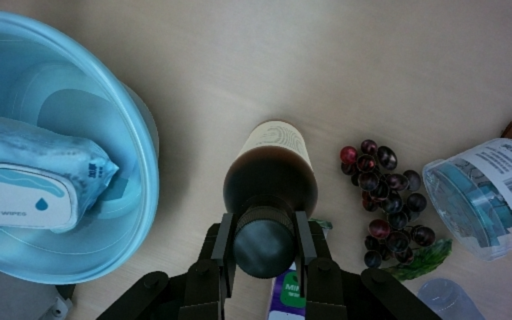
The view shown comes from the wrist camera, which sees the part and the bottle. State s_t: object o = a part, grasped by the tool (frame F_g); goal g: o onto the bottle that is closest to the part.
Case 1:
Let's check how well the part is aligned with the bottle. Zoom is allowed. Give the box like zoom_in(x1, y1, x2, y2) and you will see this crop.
zoom_in(220, 180, 320, 280)
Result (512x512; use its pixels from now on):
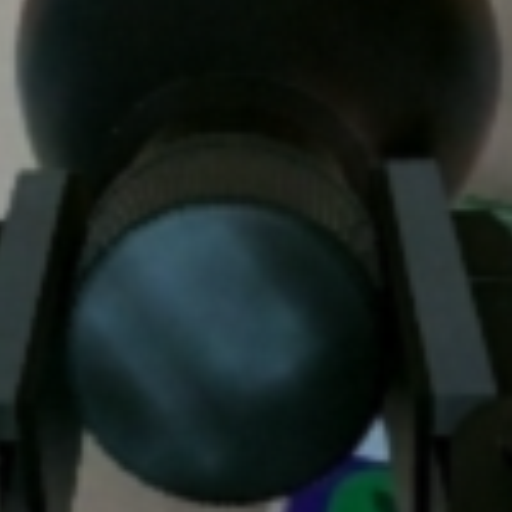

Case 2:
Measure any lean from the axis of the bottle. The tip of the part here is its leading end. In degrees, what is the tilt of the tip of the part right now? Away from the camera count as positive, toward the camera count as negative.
+9.3°

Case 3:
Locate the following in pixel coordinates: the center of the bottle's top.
x=237, y=208

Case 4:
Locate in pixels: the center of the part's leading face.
x=229, y=278

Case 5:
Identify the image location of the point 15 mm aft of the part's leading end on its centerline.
x=226, y=346

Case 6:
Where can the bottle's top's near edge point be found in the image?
x=253, y=75

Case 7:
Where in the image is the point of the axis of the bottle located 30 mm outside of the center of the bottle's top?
x=215, y=377

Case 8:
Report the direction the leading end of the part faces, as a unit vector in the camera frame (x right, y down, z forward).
[0.05, -0.15, 0.99]

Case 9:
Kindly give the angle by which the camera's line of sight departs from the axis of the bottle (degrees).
30.2°

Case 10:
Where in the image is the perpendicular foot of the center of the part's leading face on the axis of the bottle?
x=228, y=276

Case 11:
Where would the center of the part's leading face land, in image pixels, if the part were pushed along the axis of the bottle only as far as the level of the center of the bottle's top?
x=238, y=210

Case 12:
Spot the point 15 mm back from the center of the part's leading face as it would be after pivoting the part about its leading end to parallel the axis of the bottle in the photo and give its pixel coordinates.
x=218, y=369

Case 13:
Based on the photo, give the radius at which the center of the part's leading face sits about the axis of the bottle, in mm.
0 mm
